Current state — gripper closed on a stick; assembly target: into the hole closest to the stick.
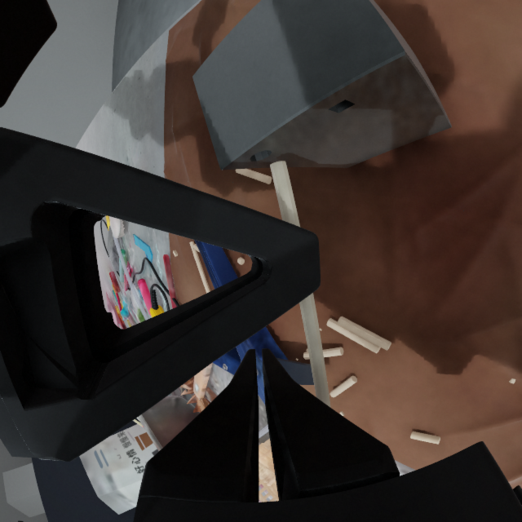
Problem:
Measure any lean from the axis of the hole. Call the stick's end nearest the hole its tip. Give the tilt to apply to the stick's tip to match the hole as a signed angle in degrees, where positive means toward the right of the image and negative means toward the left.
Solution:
-6°
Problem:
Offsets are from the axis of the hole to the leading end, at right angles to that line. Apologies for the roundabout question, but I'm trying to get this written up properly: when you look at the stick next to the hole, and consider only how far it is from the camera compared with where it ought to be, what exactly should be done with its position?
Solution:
Move it closer to the camera
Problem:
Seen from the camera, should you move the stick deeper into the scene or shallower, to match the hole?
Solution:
Shallower
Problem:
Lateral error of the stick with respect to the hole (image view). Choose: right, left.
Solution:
Right
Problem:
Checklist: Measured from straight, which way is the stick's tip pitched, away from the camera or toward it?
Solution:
The tip is pitched 6° toward the camera.
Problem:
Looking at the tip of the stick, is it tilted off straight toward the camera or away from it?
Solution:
Toward
